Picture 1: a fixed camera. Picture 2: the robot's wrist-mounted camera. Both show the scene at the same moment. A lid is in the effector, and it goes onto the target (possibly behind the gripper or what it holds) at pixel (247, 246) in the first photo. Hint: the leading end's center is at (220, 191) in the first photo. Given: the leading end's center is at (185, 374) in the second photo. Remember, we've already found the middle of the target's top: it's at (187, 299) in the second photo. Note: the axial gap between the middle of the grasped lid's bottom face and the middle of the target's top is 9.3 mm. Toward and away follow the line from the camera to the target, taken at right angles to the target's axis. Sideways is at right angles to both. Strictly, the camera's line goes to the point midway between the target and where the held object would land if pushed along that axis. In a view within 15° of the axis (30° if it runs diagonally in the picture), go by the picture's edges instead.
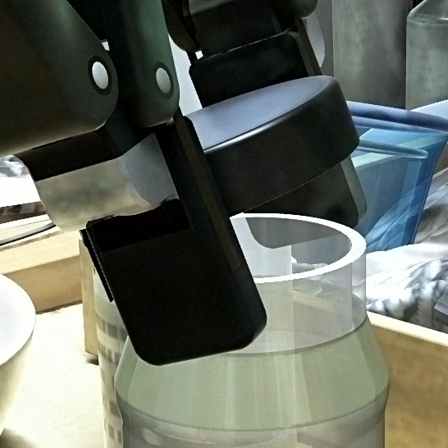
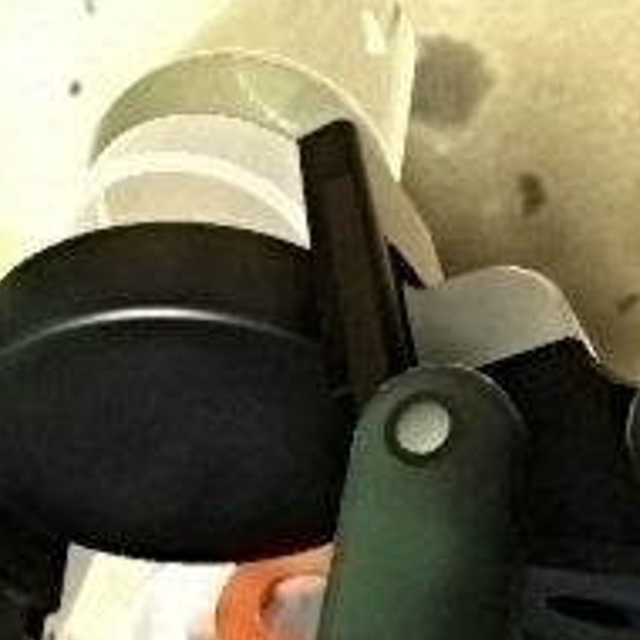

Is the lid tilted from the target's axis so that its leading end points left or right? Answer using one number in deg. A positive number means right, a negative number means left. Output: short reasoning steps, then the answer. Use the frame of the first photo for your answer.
Leading end at (220, 191)
10 mm back along its center line: (200, 137)
If it were straight, that would be at (219, 134)
The difference has a component of 19.2 px left
At about 5.94 px/mm, that's 19.2 / 5.94 = 3.2 mm
Its tail end leans asin(3.2 / 10) = 19° that way, so its leading end points right
Answer: 19
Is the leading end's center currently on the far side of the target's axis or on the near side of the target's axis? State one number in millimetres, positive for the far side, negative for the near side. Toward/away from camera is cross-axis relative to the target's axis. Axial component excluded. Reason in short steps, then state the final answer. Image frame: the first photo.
The first photo: leading end at (220, 191), target at (247, 246)
The second photo: leading end at (185, 374), target at (187, 299)
Let g be the gap along the axis, d the offset away from the first photo's camera, and s the offset to the right in the first photo
s ≈ -4.2 mm
In the first photo it looks 9.4 mm out along the axis: 0.96 g + 0.3 d = 9.4
In the second photo it looks 7.8 mm out along the axis: 0.62 g + 0.77 d - 0.18 s = 7.8
Solving: g = 9.3 mm, d = 1.7 mm
Answer: 1.7
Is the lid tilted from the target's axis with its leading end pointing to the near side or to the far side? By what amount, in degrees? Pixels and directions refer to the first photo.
5 degrees to the near side
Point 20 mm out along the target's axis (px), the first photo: (244, 131)
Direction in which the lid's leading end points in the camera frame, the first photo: [0.36, 0.91, 0.22]
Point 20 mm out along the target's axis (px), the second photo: (133, 405)
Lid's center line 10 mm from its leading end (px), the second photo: (180, 451)
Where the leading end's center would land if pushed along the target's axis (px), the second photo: (206, 327)
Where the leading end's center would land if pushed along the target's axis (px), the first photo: (222, 243)
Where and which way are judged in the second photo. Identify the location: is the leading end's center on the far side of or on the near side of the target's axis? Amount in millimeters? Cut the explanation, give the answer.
2.7 mm to the far side
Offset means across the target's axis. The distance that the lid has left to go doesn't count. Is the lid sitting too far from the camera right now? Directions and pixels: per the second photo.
Yes
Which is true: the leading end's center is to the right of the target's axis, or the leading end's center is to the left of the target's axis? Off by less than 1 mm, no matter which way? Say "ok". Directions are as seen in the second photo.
Right
